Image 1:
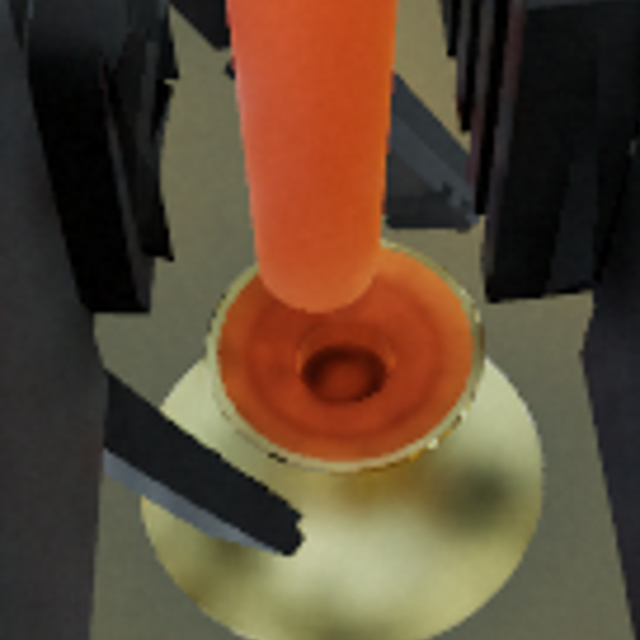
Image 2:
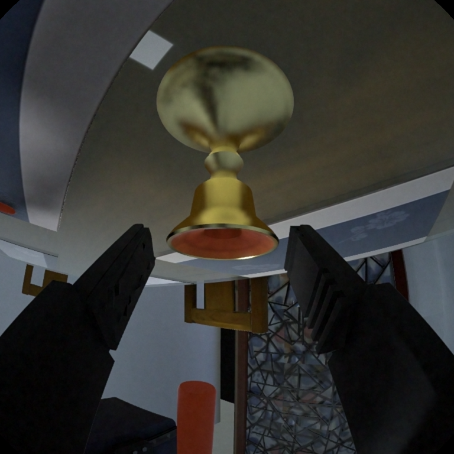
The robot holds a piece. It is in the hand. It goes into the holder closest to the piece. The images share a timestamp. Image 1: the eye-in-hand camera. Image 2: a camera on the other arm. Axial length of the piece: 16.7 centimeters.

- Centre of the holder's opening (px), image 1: (344,348)
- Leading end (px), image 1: (318,262)
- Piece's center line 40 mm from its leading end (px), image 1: (314,82)
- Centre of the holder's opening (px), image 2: (222,247)
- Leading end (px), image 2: (197,386)
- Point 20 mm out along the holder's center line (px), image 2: (221,312)
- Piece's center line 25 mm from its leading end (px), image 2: (194,446)
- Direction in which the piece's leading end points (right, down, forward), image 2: [0.06, -0.94, 0.34]
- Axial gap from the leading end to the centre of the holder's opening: 43.9 mm
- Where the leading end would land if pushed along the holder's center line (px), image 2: (199,247)
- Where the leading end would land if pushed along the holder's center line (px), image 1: (321,394)
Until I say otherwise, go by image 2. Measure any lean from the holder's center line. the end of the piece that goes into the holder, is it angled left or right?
right
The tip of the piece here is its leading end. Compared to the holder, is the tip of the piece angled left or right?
Right.
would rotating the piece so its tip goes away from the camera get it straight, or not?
yes
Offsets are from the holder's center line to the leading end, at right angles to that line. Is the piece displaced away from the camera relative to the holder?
Yes
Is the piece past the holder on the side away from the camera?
Yes
